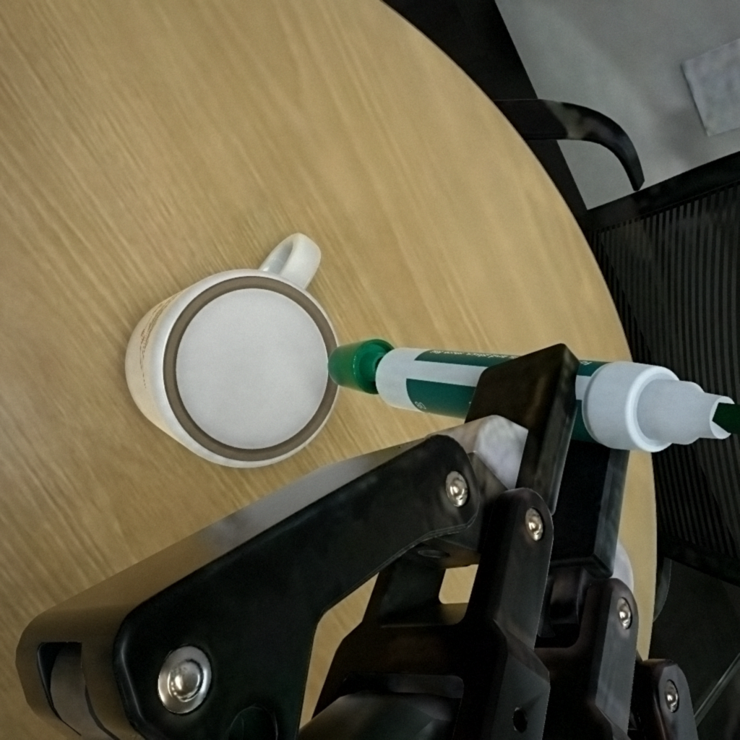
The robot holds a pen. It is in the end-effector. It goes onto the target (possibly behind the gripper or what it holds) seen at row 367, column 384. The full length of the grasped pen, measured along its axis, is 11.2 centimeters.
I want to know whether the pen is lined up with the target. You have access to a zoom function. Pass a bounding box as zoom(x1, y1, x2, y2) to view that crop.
zoom(300, 280, 470, 450)
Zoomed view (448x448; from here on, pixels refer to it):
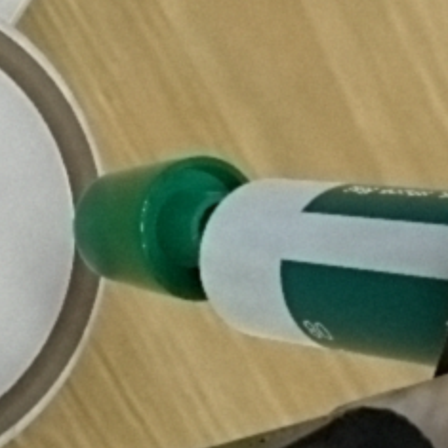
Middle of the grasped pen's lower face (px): (266, 257)
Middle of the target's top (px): (224, 229)
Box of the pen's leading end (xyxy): [196, 178, 333, 336]
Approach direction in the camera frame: [-0.49, -0.02, 0.87]
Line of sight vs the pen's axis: 31°
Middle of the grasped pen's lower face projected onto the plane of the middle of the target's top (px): (177, 251)
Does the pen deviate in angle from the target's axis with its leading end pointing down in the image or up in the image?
Up
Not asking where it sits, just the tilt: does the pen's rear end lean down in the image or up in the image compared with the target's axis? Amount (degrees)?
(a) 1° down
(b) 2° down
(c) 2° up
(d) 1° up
b
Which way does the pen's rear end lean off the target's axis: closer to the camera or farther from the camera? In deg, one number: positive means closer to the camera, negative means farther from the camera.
1
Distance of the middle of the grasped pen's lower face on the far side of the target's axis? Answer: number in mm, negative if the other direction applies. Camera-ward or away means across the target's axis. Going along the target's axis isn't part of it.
-6.6
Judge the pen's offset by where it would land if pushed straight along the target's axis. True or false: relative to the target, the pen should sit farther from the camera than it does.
True
